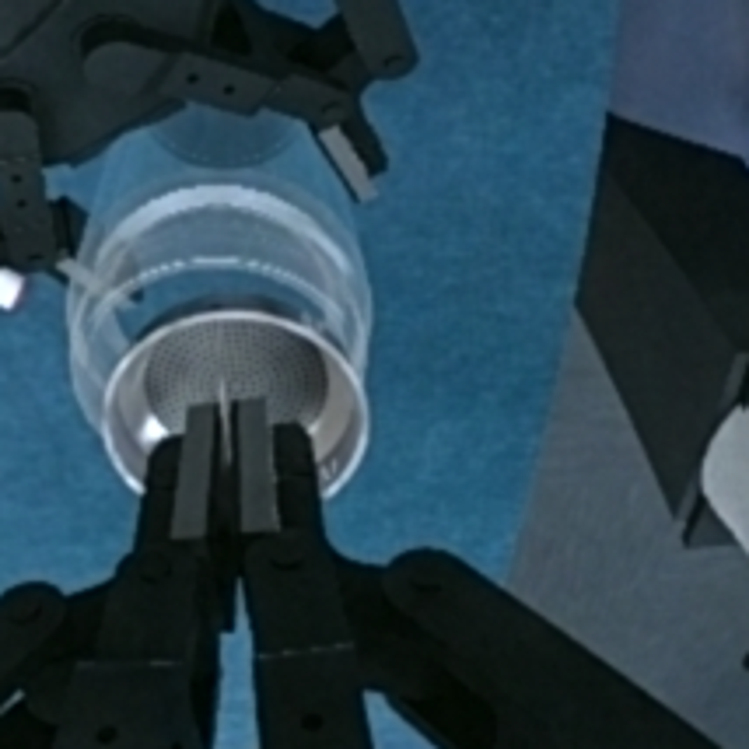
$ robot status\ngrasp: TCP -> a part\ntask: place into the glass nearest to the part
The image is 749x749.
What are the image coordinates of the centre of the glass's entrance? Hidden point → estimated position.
(217, 382)
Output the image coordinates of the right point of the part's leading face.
(339, 390)
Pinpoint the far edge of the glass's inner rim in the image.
(216, 474)
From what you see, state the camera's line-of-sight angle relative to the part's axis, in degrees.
34 deg
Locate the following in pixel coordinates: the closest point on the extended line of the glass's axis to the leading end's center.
(217, 394)
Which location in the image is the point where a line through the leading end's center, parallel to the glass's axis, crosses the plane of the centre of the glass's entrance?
(236, 374)
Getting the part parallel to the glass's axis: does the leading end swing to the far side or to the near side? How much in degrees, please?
near side, 6 deg
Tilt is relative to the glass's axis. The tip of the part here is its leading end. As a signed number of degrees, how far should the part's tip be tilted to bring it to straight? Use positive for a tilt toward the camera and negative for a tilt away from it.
+6°
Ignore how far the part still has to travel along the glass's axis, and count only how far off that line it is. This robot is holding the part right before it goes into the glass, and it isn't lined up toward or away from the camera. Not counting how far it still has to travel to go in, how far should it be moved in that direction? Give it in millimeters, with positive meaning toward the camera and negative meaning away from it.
-2.3 mm
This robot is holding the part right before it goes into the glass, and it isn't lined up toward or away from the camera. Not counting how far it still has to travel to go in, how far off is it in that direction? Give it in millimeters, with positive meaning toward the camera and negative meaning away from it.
+2.3 mm
